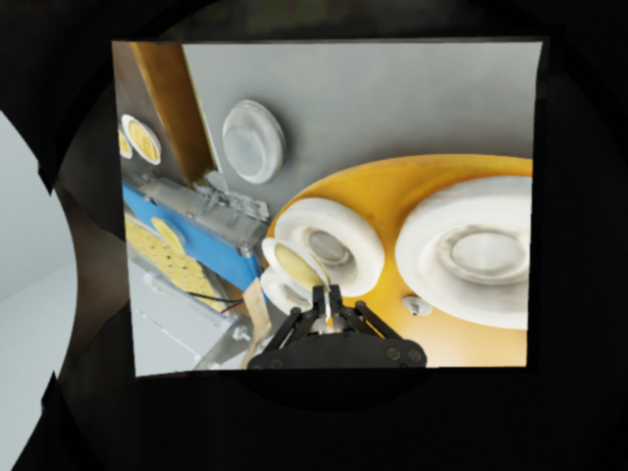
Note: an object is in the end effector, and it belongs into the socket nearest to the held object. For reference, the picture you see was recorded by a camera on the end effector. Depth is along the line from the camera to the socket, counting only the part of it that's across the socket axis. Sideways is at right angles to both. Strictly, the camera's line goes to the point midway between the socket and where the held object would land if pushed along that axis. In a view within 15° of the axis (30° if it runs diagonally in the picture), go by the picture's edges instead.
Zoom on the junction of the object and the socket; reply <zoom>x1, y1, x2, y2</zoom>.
<zoom>220, 160, 380, 320</zoom>
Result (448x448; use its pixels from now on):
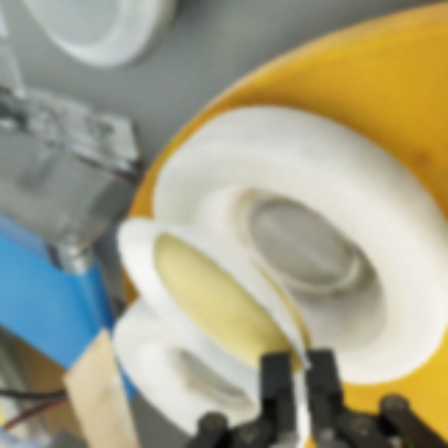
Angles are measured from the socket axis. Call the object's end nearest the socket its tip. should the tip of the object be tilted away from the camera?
yes
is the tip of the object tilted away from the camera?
no
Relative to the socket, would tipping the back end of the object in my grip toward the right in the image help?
Yes
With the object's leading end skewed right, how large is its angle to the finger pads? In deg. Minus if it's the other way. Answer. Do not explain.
+42
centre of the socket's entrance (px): (284, 276)
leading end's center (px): (240, 285)
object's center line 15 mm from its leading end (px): (207, 319)
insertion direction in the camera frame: [0.50, -0.60, 0.63]
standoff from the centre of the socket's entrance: 13.6 mm
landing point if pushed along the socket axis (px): (262, 256)
